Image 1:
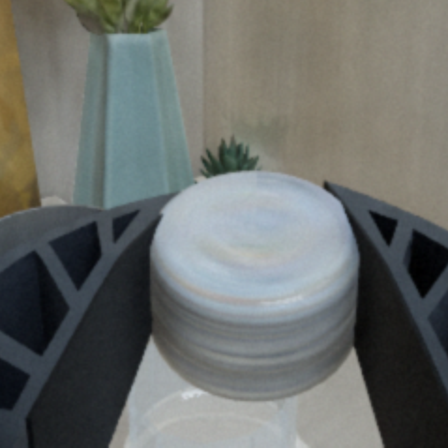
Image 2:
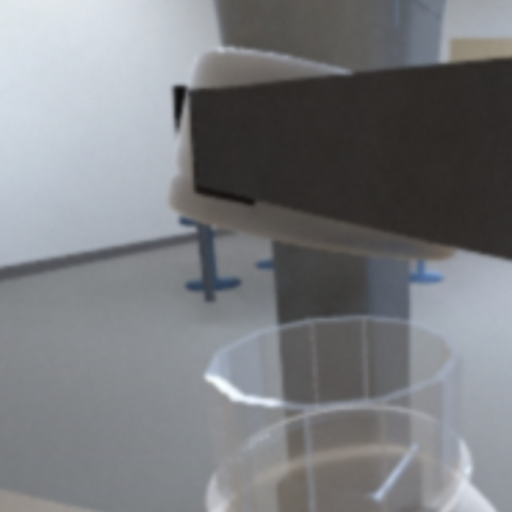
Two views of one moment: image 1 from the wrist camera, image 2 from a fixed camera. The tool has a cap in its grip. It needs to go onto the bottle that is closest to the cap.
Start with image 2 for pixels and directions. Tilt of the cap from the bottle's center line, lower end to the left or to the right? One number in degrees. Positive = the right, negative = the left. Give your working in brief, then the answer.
Lower end at (324, 231)
10 mm back along its center line: (334, 165)
If it were straight, that would be at (321, 164)
The difference has a component of 13.5 px to the right
At about 7.06 px/mm, that's 13.5 / 7.06 = 1.9 mm
Its tail end leans asin(1.9 / 10) = 11° that way, so its lower end points to the left
Answer: -11
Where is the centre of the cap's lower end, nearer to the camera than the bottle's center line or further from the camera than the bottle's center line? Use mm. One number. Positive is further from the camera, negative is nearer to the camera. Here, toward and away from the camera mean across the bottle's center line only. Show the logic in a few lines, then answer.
Image 2: lower end at (324, 231), bottle at (341, 352)
Image 1: lower end at (254, 308), bottle at (212, 377)
Let g be the gap along the axis, d the offset away from image 2's camera, and s the offset to the right in image 2
s ≈ -1.7 mm
In image 2 it looks 18.5 mm out along the axis: 0.93 g + 0.36 d = 18.5
In image 1 it looks 8.4 mm across the axis (right is positive): 0.94 d - 0.35 s = 8.4
Solving: g = 16.7 mm, d = 8.3 mm
Answer: 8.3
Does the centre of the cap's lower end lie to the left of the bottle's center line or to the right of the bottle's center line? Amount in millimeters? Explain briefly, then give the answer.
Lower end at (324, 231), bottle at (341, 352)
Gap along the axis ≈ 16.6 mm
Pushed straight on, it lands at (329, 334)
Its miss has a component of 11.6 px to the left
Scale that way ≈ 6.81 px/mm
Offset = 11.6 / 6.81 = 1.7 mm
Answer: 1.7 mm left
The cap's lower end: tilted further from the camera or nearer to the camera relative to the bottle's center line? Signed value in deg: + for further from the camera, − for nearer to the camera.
-3
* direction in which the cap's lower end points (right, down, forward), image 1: [-0.01, 0.91, 0.42]
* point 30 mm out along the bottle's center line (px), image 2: (332, 140)
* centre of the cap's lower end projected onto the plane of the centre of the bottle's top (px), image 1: (253, 379)
